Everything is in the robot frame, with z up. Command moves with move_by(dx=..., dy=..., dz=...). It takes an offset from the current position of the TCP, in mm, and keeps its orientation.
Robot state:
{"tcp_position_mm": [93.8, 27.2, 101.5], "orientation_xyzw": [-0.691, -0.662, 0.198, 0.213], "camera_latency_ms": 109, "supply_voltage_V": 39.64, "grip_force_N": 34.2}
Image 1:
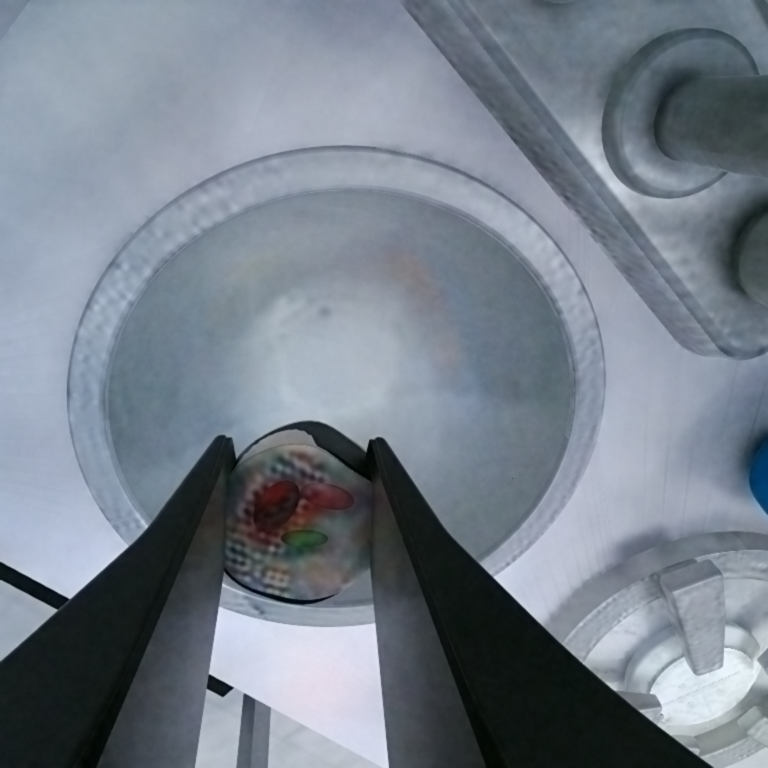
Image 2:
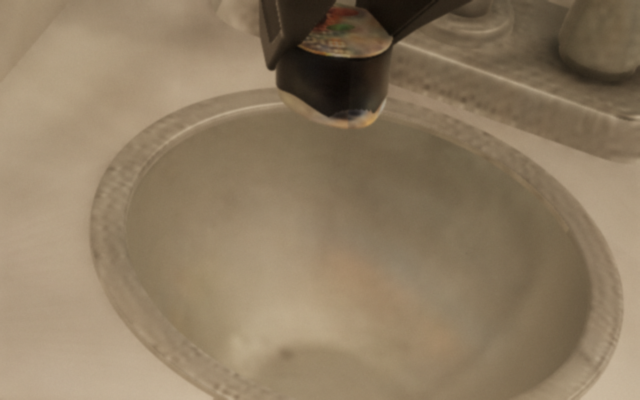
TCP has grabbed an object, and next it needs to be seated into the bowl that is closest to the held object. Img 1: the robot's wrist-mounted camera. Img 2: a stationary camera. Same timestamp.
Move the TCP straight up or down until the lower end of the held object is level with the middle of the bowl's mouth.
move_by(dx=0.0, dy=0.0, dz=-47.0)

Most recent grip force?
34.2 N

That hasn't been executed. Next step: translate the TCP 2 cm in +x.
move_by(dx=20.0, dy=0.0, dz=0.0)
